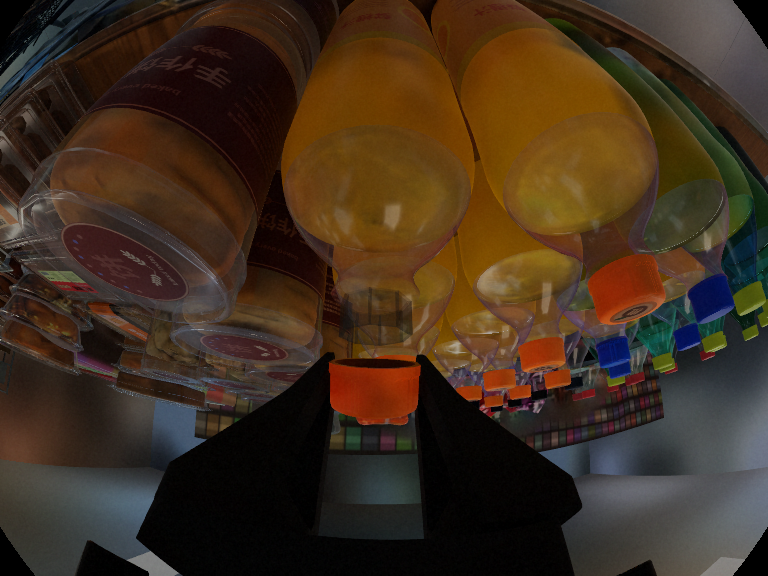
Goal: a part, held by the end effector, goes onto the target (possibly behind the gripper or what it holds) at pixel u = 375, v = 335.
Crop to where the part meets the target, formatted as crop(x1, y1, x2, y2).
crop(320, 300, 450, 430)
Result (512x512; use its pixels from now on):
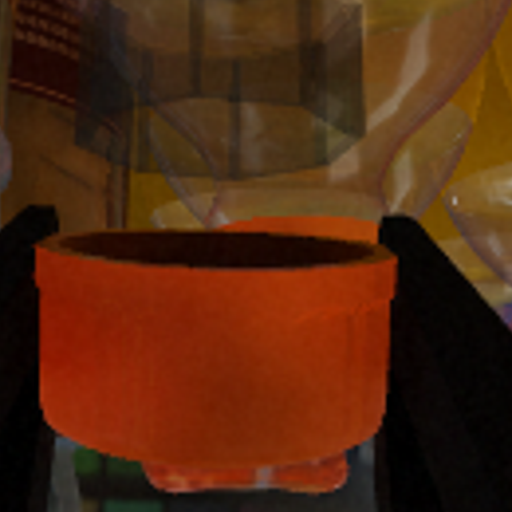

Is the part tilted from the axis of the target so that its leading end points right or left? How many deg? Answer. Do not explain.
right, 1 degree

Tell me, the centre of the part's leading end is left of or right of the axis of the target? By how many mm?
0.0 mm

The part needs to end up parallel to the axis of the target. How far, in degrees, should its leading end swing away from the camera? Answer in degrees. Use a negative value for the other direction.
19

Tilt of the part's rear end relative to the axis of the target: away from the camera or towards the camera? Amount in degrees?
away, 19 degrees

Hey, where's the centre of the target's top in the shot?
[217, 141]

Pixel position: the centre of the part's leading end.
[216, 247]

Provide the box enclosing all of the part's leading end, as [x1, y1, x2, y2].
[34, 228, 398, 270]

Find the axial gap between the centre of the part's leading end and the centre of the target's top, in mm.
9.6 mm

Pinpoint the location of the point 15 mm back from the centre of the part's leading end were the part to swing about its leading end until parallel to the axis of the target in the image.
[215, 418]

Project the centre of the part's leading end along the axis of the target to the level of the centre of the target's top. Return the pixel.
[217, 142]
